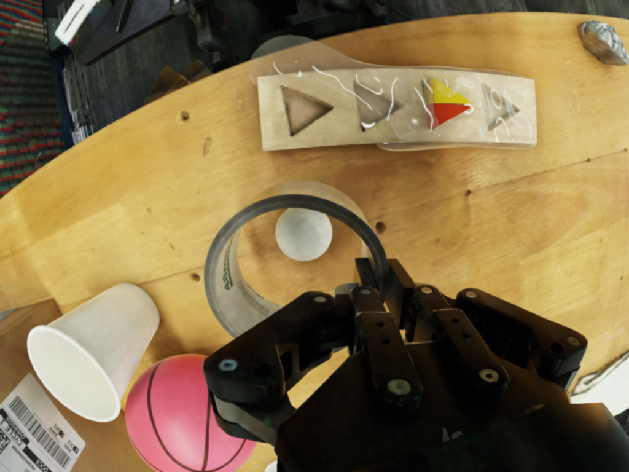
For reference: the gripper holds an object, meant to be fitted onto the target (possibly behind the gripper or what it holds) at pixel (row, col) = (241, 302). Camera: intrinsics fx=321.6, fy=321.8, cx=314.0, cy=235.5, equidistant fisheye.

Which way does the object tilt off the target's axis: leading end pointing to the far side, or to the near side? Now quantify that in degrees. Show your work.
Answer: Leading end at (298, 252)
30 mm back along its center line: (294, 271)
If it were straight, that would be at (294, 271)
The difference has a component of 0.1 px to the far side
At about 1.72 px/mm, that's 0.1 / 1.72 = 0.1 mm
Its rear end leans asin(0.1 / 30) = 0° that way
Answer: 0 degrees

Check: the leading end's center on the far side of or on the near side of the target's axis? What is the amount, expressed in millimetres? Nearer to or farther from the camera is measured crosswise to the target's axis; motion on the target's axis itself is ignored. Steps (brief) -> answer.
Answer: Leading end at (298, 252), target at (302, 241)
Gap along the axis ≈ 9.5 mm
Pushed straight on, it lands at (299, 247)
Its miss has a component of 6.5 px to the far side
Scale that way ≈ 1.47 px/mm
Offset = 6.5 / 1.47 = 4.4 mm
Answer: 4.4 mm to the far side

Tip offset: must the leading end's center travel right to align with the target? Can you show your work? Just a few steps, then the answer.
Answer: Leading end at (298, 252), target at (302, 241)
Gap along the axis ≈ 9.5 mm
Pushed straight on, it lands at (299, 247)
Its miss has a component of 2.5 px left
Scale that way ≈ 1.55 px/mm
Offset = 2.5 / 1.55 = 1.6 mm
Answer: yes

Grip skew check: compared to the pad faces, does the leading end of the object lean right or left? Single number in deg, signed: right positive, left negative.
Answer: 0

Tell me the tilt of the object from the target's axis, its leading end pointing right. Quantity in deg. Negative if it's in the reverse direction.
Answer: 0

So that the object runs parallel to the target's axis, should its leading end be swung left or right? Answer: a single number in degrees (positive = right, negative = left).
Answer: 0

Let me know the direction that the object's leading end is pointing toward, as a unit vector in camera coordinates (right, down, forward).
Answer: [0.01, -0.29, 0.96]

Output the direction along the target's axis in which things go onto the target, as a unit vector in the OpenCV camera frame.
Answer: [0.01, -0.29, 0.96]

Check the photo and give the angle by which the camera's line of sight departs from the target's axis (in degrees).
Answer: 18
